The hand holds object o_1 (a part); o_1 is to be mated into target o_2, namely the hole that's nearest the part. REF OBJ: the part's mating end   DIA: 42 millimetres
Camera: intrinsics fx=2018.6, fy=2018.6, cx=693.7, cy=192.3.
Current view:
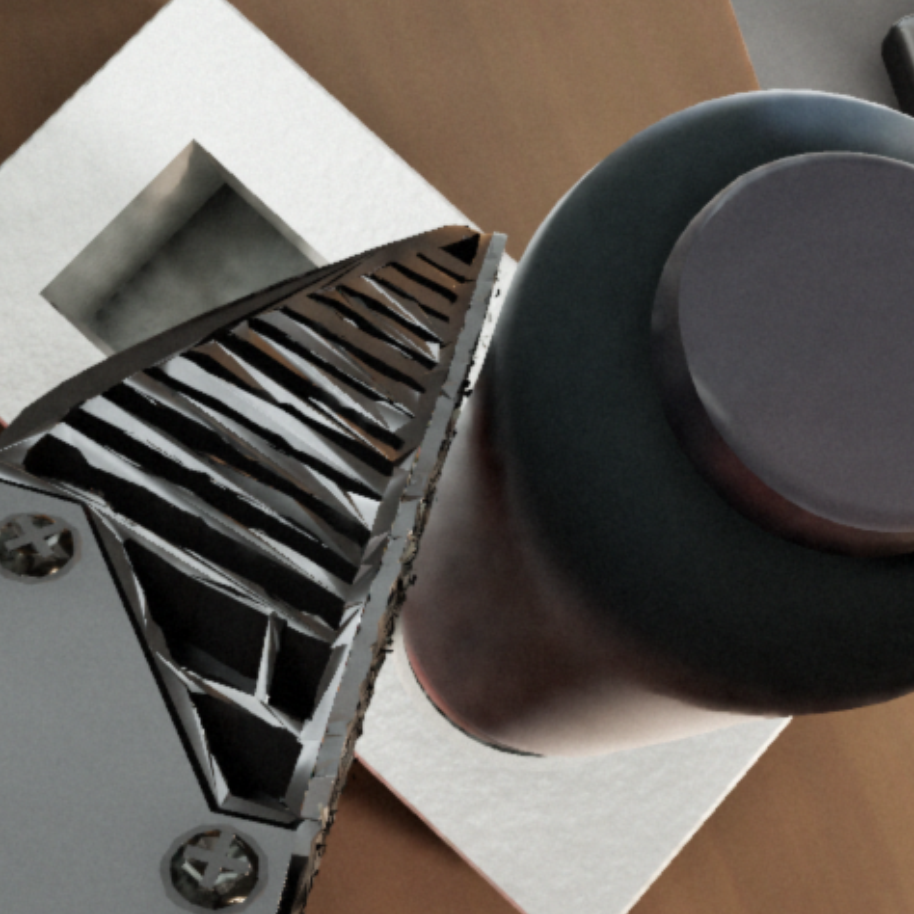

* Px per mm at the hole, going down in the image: 7.5
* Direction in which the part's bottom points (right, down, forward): [-0.25, 0.34, 0.91]
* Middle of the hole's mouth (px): (543, 608)

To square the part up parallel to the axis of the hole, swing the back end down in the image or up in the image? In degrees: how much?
8 degrees down
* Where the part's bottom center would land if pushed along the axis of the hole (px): (541, 607)

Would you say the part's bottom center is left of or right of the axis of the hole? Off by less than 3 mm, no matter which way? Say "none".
none

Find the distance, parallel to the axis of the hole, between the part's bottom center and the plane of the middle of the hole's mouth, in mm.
Hard to tell from nearly end-on: roughly 4 to 33 mm. A look from the side would help.
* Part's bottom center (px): (541, 606)

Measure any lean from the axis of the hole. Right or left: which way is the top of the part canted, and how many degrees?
Right, 10 degrees

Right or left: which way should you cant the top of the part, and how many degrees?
Left, 10 degrees
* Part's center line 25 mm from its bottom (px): (579, 575)
